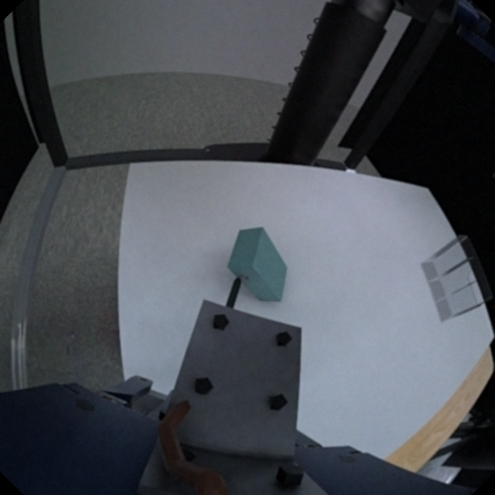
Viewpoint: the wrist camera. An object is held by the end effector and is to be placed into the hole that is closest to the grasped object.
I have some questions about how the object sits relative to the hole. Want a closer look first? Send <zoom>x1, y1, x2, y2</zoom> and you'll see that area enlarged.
<zoom>180, 240, 280, 340</zoom>
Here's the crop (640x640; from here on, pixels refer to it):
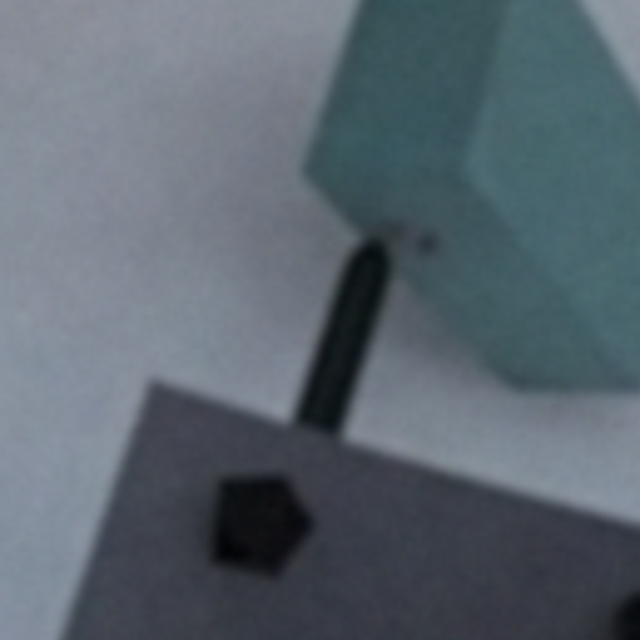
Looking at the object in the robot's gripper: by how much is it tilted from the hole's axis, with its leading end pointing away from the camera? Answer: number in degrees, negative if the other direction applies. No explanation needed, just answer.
9
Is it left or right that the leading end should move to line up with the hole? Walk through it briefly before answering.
Leading end at (376, 241), hole at (408, 238)
Gap along the axis ≈ 0.6 mm
Pushed straight in, it lands at (378, 238)
Its miss has a component of 29.4 px left
Scale that way ≈ 6.93 px/mm
Offset = 29.4 / 6.93 = 4.2 mm
=> Right
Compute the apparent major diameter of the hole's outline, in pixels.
61 px
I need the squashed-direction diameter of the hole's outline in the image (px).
26 px
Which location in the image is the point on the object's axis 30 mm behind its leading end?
(320, 415)
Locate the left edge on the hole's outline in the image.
(378, 229)
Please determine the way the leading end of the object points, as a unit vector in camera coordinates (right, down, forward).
[0.23, -0.71, 0.67]
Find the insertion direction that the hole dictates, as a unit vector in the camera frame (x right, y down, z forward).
[0.23, -0.81, 0.54]
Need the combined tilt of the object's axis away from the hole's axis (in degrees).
9 deg
